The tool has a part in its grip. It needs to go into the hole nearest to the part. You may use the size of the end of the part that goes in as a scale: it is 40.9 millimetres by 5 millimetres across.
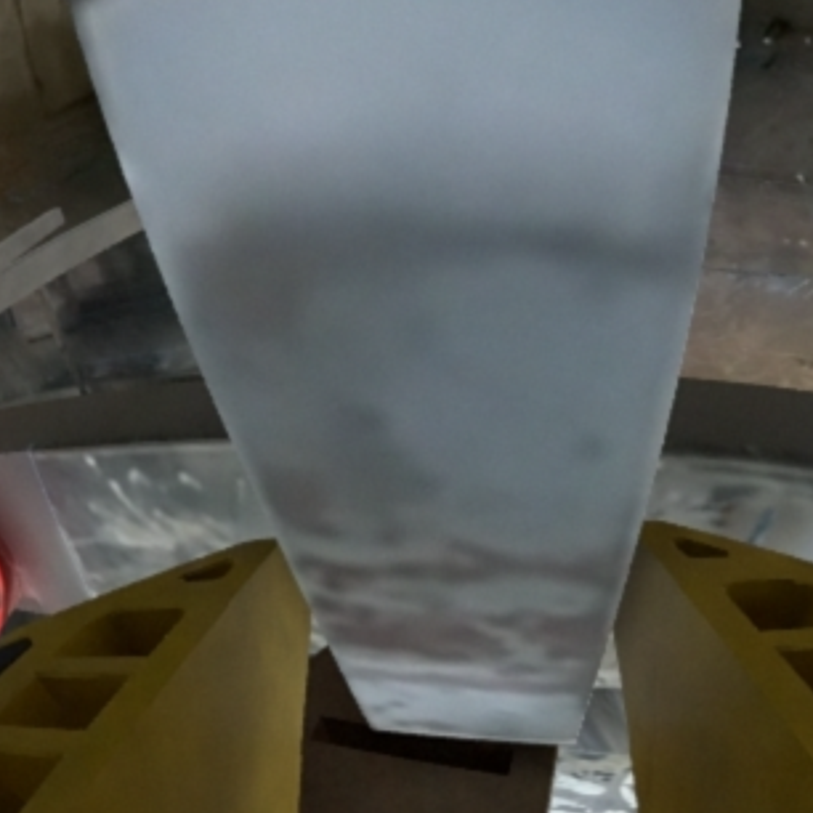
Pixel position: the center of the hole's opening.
[409, 745]

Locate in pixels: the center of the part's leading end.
[473, 728]

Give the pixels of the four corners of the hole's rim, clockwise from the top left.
[320, 715], [514, 748], [508, 776], [310, 739]

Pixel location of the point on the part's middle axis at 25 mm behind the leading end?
[467, 673]

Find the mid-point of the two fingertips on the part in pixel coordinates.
[456, 562]

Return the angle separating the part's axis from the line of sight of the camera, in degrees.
21

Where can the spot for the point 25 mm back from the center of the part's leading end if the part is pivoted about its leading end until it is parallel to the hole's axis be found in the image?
[466, 651]

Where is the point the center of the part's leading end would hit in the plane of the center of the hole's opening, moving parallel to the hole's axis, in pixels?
[474, 739]

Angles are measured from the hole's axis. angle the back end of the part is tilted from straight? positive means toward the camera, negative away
+10°

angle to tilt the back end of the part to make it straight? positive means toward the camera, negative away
-10°

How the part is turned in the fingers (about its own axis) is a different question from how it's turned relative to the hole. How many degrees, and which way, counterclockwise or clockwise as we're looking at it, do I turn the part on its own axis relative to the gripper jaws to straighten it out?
7 degrees counterclockwise

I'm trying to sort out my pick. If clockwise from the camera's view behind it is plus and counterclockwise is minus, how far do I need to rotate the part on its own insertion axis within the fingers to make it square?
-7°

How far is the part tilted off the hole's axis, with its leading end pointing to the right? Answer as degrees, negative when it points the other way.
1

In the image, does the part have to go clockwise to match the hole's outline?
Yes.

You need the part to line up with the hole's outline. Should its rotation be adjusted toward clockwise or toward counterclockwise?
It should be adjusted toward clockwise.
